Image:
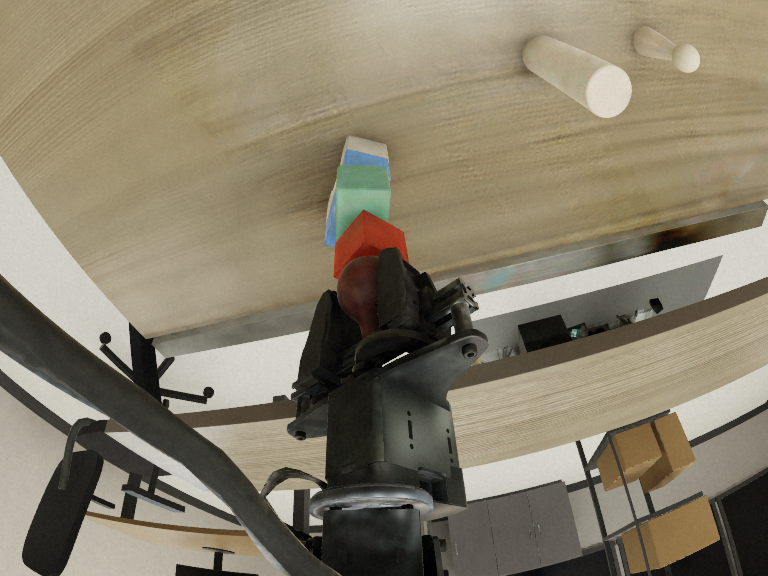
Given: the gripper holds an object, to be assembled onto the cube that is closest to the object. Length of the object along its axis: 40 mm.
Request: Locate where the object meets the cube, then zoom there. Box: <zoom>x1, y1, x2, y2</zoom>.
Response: <zoom>290, 200, 450, 360</zoom>
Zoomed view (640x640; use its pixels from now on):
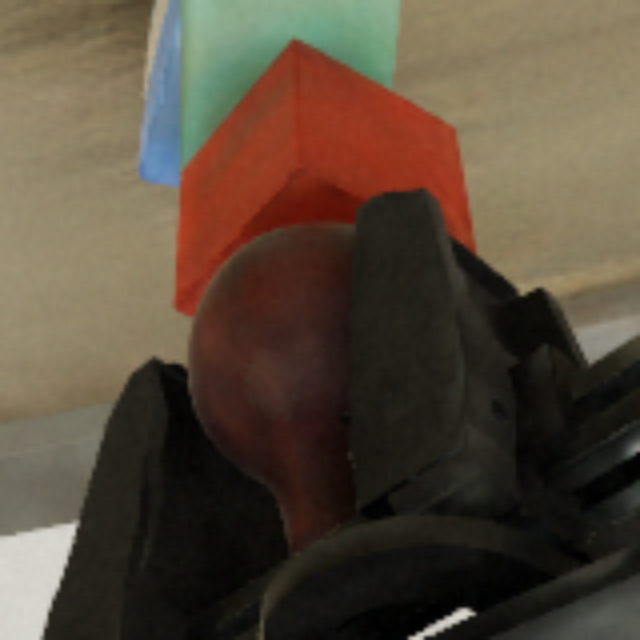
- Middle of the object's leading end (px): [320, 307]
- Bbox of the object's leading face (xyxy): [202, 217, 436, 389]
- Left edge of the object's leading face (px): [203, 312]
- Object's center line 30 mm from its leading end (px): [326, 493]
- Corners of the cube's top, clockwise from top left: [292, 162], [482, 261], [349, 398], [167, 314]
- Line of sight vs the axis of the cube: 41.9 deg
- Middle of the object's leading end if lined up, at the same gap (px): [324, 317]
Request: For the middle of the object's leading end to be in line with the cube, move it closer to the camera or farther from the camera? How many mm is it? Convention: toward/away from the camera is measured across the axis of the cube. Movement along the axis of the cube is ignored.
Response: Farther, 1.7 mm
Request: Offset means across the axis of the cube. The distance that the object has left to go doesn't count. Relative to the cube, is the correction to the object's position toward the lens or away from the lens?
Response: Away from the lens
